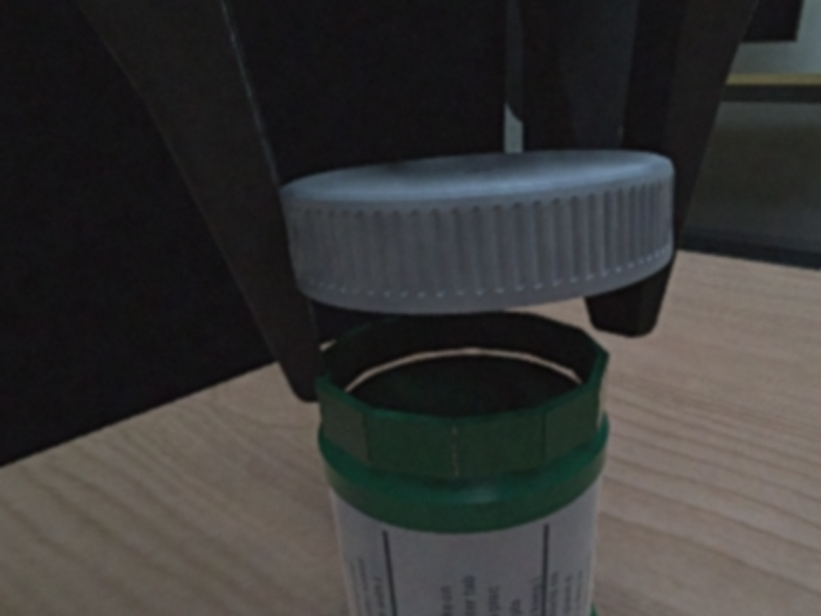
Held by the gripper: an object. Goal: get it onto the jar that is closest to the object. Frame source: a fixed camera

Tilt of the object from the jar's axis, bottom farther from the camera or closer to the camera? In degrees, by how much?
closer, 1°
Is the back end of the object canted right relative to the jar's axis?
no
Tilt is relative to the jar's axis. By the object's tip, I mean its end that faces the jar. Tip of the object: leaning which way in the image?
Right
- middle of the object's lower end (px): (485, 255)
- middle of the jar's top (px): (464, 353)
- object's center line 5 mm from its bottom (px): (481, 209)
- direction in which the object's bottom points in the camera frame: [0.06, 0.90, 0.43]
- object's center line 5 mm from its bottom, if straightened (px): (484, 209)
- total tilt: 4°
